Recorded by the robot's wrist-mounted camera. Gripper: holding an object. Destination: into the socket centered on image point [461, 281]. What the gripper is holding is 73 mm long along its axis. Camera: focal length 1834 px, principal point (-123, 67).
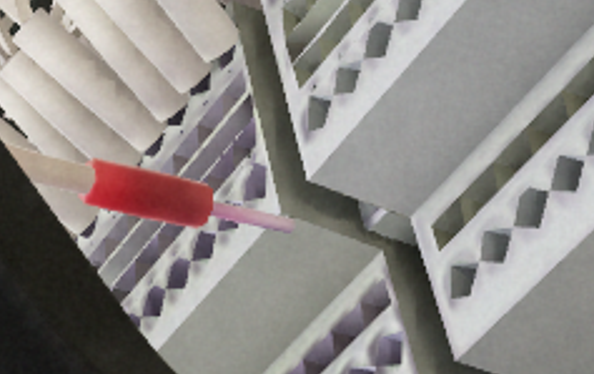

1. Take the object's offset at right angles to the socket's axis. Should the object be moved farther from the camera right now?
Yes
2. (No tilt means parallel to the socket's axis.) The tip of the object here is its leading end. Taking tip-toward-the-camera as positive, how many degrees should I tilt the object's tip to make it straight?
5 degrees
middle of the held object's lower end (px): (291, 227)
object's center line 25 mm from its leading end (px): (46, 136)
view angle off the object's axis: 56°
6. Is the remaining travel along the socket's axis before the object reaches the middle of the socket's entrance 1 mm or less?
no
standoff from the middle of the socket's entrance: 22.4 mm
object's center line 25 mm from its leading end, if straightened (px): (35, 138)
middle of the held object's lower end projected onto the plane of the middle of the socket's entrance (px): (502, 300)
